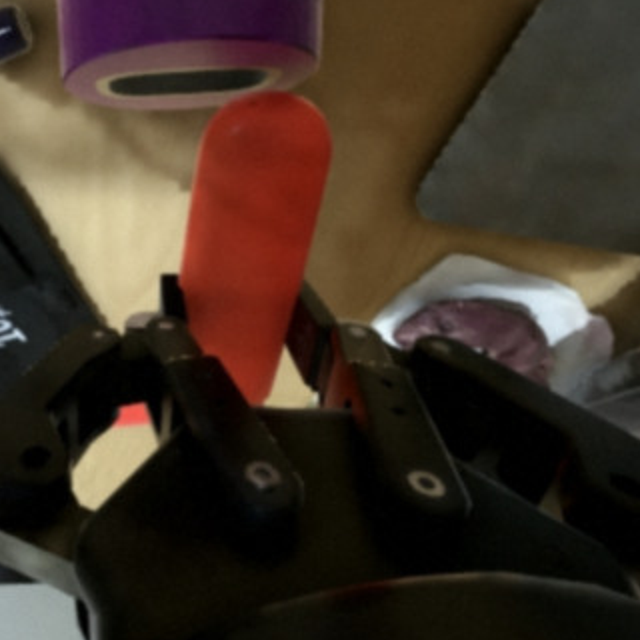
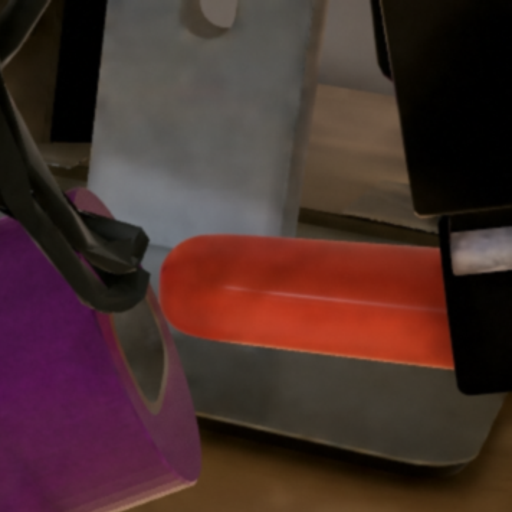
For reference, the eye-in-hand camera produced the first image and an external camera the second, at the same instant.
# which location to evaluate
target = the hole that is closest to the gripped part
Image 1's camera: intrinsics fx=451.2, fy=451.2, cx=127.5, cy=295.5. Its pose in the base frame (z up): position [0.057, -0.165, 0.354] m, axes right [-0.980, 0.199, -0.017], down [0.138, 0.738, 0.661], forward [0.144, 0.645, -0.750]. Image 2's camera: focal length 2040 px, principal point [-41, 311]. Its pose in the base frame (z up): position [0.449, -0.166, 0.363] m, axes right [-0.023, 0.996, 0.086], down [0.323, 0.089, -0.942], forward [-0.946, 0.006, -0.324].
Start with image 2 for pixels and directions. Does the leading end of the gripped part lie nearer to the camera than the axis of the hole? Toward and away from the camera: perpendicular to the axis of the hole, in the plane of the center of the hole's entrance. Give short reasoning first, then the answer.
Image 2: leading end at [160, 279], hole at [139, 333]
Image 1: leading end at [275, 93], hole at [186, 83]
Let g be the gap along the axis, d the offset away from image 2's camera, and s the offset downward in image 2
s ≈ -8.9 mm
In image 2 it looks 8.4 mm out along the axis: 0.98 g + 0.2 d = 8.4
In image 1 it looks 22.8 mm across the axis (right is positive): 0.94 d - 0.34 s = 22.8
Solving: g = 4.3 mm, d = 21.0 mm
=> No
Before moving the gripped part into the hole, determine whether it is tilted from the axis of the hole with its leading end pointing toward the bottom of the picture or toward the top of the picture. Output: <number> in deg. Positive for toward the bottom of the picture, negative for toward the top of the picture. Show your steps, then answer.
Leading end at [160, 279]
50 mm back along its center line: [395, 302]
If it were straight, that would be at [380, 193]
The difference has a component of 107.2 px toward the bottom of the picture
At about 4.77 px/mm, that's 107.2 / 4.77 = 22.5 mm
Its back end leans asin(22.5 / 50) = 27° that way, so its leading end points toward the top of the picture
=> -27
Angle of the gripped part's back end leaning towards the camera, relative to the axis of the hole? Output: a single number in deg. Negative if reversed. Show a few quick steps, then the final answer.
If it were straight, the gripped part would be seen about 79° from end-on
It's seen about 83° from end-on
Its back end leans 83 - 79 = 4° further from the camera, so its leading end points nearer to the camera
=> -4
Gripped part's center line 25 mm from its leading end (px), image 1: [257, 184]
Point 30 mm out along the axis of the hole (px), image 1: [187, 198]
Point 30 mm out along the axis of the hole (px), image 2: [275, 281]
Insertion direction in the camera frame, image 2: [-0.89, 0.36, 0.28]
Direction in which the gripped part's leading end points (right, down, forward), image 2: [-0.97, -0.10, 0.21]
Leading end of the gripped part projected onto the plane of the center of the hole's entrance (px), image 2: [142, 287]
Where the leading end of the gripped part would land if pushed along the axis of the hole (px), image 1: [275, 75]
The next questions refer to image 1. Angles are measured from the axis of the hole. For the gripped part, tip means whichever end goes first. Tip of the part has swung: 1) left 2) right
2
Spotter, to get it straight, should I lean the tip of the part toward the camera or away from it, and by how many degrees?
Away from the camera, 26°
